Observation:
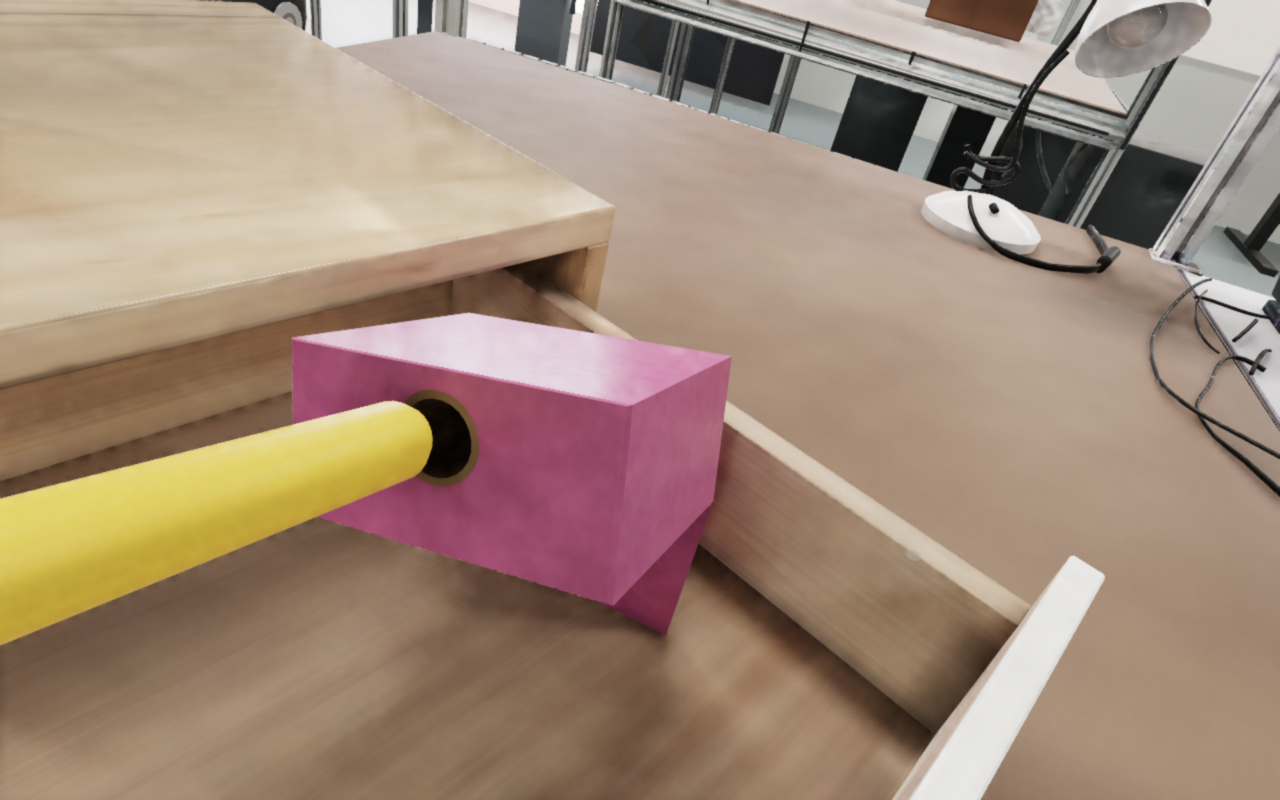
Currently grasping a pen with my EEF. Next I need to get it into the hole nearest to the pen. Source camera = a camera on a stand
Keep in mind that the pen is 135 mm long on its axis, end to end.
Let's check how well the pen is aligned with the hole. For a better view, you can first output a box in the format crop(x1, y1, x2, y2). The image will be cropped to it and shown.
crop(220, 240, 580, 600)
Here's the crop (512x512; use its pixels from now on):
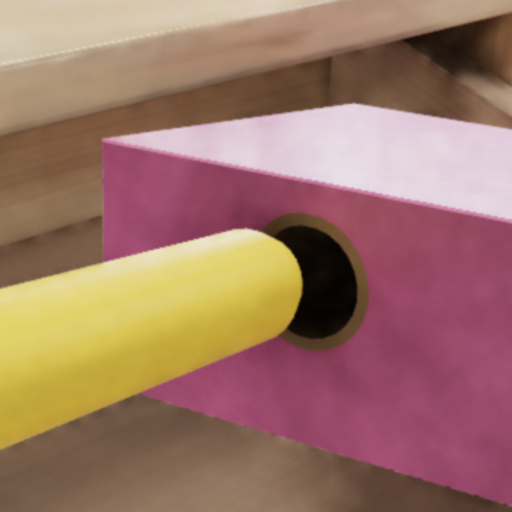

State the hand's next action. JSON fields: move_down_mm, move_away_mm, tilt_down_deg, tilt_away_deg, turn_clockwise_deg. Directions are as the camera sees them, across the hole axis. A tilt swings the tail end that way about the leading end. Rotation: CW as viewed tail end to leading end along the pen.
{"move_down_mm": 2.3, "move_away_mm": -2.8, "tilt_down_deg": 1, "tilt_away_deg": 1, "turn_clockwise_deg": 0}

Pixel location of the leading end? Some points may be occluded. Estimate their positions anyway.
[265, 279]

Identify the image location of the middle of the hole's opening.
[307, 283]

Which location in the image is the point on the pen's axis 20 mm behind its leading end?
[149, 317]

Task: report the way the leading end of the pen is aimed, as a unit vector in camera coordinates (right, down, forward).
[0.37, -0.17, 0.91]

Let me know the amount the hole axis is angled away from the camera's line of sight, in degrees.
40

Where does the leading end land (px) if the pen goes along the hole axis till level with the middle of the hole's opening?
[285, 272]

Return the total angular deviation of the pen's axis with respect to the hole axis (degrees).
1
